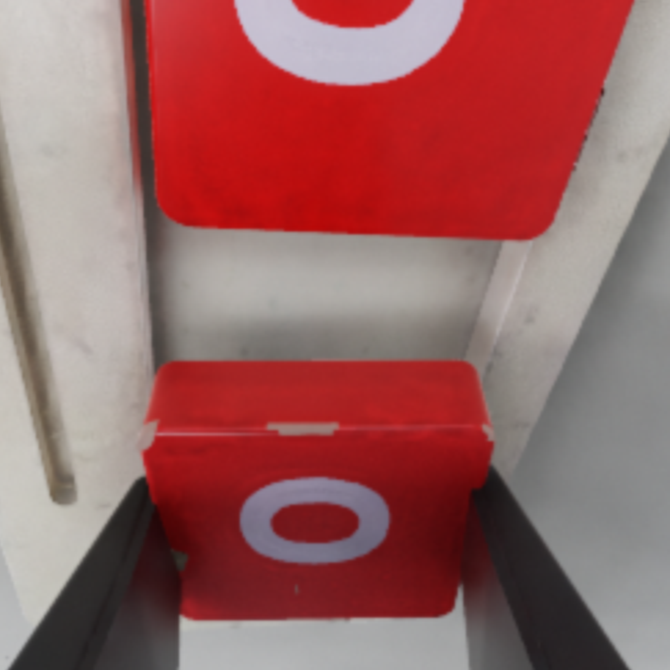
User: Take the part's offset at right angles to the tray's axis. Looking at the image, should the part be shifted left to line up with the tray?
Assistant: Yes
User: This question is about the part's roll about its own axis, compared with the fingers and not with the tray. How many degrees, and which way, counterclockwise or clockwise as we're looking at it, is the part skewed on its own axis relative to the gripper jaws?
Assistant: 3 degrees clockwise
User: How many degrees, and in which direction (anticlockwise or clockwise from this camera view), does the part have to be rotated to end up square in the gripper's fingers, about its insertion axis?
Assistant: 3°, anticlockwise
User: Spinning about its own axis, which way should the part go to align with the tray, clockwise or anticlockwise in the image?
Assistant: It should go clockwise.
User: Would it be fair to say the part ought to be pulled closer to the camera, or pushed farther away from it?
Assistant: pushed
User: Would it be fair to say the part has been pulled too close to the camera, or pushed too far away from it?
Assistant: pulled
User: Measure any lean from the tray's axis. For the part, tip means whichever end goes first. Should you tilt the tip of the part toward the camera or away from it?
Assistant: toward
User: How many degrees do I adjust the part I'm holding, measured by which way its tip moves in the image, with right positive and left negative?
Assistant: -5°
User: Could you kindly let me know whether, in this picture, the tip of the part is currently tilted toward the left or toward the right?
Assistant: The tip is tilted toward the right.
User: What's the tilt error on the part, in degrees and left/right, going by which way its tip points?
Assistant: 5° right
